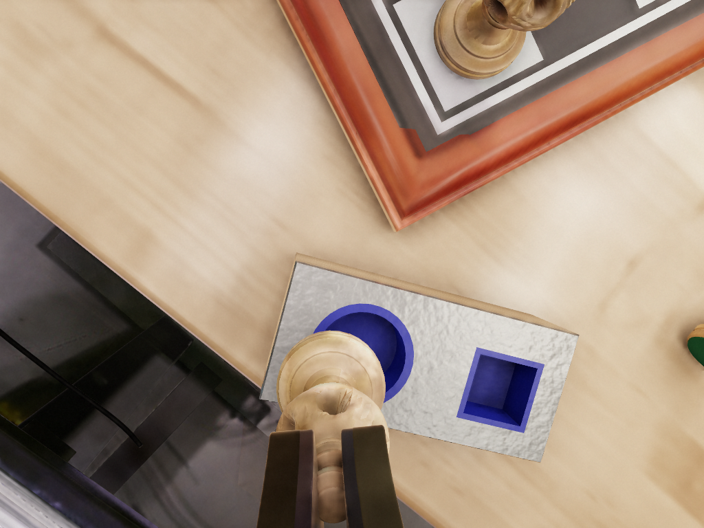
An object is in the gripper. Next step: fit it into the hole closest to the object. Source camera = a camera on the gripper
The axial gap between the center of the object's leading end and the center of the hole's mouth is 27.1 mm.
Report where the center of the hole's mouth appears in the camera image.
[361, 356]

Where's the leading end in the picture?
[331, 382]

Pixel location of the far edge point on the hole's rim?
[374, 398]

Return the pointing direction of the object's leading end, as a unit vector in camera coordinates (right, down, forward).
[-0.04, -0.03, 1.00]

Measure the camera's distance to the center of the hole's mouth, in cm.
17.4 cm

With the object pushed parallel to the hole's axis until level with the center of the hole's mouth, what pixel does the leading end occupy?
[326, 355]

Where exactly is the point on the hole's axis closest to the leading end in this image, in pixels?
[372, 383]

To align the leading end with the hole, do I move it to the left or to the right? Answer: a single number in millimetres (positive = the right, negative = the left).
10.6

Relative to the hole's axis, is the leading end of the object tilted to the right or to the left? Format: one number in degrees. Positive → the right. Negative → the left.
2

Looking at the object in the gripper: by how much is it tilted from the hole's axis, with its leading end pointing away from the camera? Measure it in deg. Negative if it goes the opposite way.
4

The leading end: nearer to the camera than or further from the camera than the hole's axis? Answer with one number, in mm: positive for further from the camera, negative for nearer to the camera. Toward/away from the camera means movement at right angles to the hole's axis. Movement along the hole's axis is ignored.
-3.9

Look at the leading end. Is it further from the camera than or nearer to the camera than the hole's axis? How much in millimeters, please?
Nearer, 3.9 mm

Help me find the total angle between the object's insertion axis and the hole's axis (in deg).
5°
